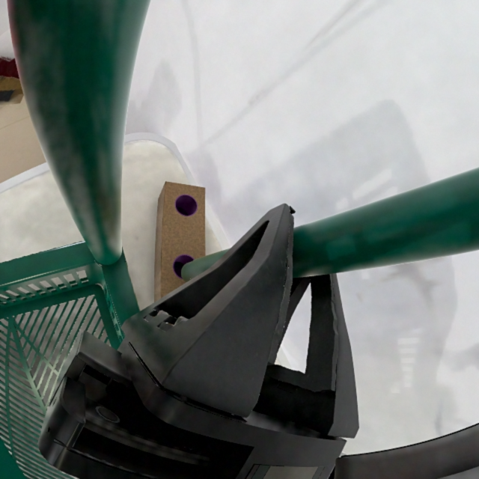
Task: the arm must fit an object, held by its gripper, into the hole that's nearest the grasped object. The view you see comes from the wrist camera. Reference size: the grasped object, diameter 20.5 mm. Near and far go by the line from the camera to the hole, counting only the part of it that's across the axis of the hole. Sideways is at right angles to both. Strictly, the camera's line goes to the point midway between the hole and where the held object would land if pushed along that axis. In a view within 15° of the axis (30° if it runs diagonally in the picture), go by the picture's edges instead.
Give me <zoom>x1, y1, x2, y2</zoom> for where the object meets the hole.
<zoom>140, 230, 240, 330</zoom>
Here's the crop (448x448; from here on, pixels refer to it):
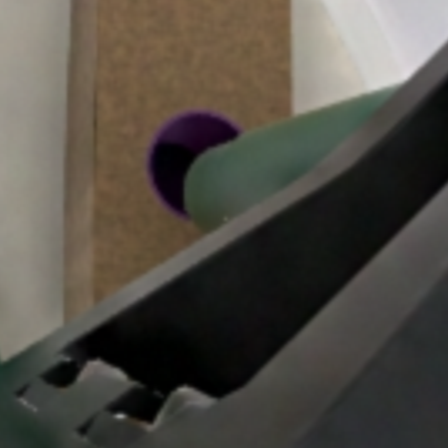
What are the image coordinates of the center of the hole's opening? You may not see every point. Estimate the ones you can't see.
[202, 166]
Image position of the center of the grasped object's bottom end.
[230, 194]
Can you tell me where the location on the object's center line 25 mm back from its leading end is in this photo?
[283, 184]
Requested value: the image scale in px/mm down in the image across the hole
5.0
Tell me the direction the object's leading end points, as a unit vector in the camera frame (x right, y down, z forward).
[-0.53, 0.19, 0.83]
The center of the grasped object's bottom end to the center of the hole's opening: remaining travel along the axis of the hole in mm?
16.1 mm
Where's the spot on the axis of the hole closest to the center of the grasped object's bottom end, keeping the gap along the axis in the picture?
[224, 151]
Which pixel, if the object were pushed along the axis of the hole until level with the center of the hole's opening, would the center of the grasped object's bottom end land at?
[207, 205]
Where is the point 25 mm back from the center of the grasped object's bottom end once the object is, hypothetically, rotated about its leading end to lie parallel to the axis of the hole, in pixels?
[272, 172]
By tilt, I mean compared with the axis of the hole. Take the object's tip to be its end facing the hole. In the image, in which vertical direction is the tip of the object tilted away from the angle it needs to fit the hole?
Up
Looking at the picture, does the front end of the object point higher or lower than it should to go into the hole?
higher
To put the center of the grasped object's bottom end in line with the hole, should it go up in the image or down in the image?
Up
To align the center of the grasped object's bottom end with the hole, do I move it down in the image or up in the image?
Up
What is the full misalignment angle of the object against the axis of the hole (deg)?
6°
